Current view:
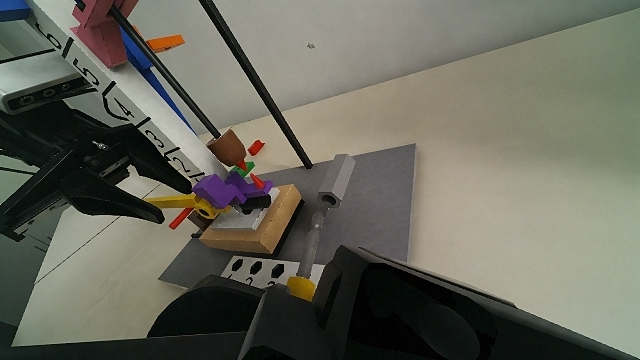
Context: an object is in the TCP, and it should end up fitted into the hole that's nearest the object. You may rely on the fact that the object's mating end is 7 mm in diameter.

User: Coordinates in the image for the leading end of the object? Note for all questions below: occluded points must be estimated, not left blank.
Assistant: (319, 212)

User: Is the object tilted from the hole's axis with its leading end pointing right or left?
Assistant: Left

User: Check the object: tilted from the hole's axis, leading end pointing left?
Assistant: Yes

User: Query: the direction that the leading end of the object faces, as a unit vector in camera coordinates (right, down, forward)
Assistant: [0.20, -0.68, 0.70]

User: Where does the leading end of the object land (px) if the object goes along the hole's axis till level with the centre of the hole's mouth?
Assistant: (324, 201)

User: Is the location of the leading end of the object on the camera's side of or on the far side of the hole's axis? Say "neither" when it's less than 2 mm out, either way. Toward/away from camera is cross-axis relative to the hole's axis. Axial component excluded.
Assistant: Far side

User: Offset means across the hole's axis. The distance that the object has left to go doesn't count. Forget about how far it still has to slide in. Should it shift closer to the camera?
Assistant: Yes

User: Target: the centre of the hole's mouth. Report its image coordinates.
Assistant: (328, 200)

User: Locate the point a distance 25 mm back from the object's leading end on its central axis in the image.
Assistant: (310, 246)

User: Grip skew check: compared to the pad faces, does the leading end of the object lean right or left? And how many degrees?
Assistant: 0.0°

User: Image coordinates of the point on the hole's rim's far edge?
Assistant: (326, 204)

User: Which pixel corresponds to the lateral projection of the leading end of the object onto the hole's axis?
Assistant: (324, 211)

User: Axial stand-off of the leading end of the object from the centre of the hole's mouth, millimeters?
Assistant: 9.7 mm

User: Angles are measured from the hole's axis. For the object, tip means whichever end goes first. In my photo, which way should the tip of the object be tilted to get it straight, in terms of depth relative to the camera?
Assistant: Toward the camera

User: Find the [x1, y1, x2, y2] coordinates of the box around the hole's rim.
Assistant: [321, 194, 336, 205]

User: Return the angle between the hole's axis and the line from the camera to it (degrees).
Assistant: 52.9
